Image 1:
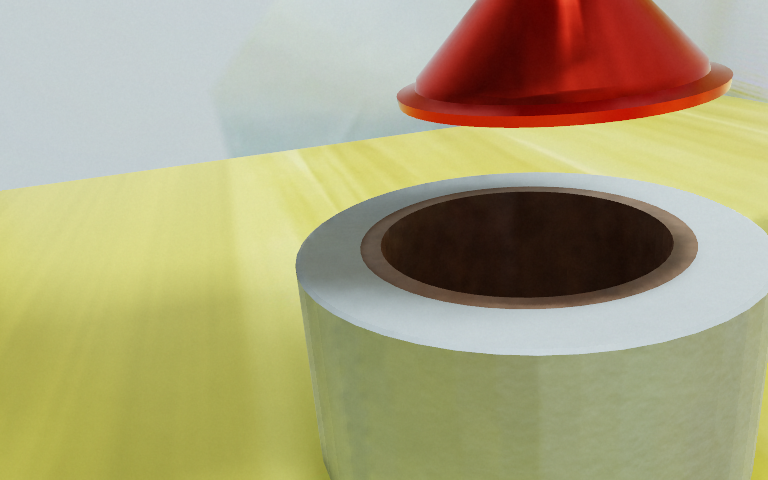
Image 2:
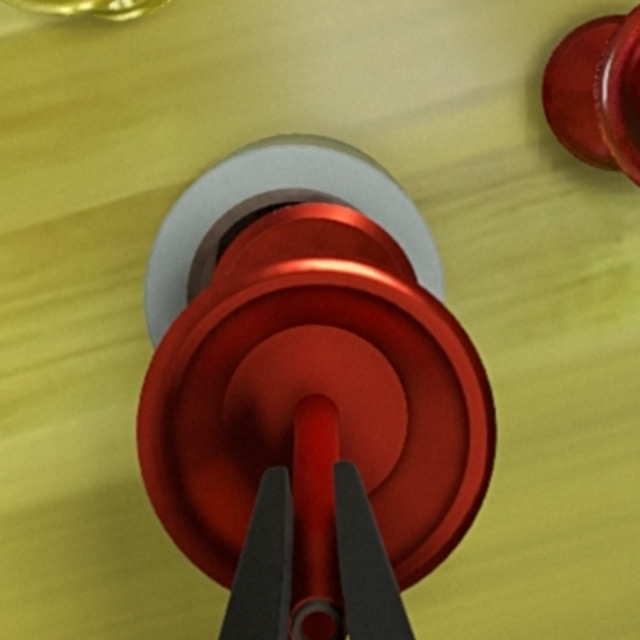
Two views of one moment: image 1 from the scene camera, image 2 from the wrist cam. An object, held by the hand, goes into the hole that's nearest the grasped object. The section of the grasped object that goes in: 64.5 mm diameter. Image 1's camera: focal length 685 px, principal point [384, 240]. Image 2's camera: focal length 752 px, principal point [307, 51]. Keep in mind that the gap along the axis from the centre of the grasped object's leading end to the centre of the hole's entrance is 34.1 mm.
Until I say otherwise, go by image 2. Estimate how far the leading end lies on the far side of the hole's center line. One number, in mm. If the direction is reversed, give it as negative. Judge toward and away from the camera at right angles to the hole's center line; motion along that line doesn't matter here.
-7
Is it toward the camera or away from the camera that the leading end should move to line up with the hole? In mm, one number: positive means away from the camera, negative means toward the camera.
7
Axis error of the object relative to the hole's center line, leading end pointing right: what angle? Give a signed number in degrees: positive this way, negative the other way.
-0.7
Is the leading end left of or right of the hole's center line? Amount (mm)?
Right, 7 mm
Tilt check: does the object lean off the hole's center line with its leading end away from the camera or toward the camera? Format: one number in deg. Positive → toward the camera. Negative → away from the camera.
1.2
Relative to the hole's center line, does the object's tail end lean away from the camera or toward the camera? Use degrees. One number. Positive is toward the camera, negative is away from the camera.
-1.2
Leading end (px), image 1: [555, 89]
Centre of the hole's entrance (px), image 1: [521, 234]
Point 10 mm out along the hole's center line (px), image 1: [520, 193]
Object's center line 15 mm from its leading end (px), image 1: [554, 12]
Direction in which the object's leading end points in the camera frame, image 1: [0.11, 0.92, 0.37]
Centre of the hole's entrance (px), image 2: [294, 296]
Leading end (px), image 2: [314, 309]
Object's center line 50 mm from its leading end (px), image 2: [315, 379]
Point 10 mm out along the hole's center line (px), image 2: [293, 305]
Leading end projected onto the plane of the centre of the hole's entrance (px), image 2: [315, 278]
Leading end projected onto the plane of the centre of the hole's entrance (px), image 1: [554, 244]
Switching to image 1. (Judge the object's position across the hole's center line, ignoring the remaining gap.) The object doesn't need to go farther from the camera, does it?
Yes, it does.
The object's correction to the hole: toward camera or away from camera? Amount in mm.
Away from camera, 6 mm.
